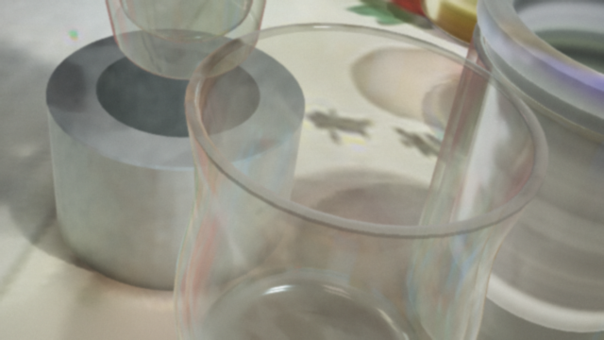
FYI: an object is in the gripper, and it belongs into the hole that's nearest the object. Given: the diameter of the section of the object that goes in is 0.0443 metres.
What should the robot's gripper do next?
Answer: Tilt the object's top 2.3 degrees right and 12.8 degrees away from the camera, pivoting on its leading end. Move the object 1.3 mm left and 2.0 mm towards the camera. Then slide it straight in.
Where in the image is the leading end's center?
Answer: (186, 31)
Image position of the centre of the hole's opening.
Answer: (179, 89)
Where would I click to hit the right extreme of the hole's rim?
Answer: (260, 93)
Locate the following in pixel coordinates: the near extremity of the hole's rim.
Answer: (177, 137)
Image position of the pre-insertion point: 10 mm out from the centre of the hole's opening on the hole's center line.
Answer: (180, 58)
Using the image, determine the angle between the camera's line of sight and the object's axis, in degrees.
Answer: 48.8 degrees
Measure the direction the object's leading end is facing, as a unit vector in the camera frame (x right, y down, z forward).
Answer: [-0.11, 0.62, 0.78]
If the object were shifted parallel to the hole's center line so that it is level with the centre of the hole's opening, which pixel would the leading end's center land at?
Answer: (184, 85)
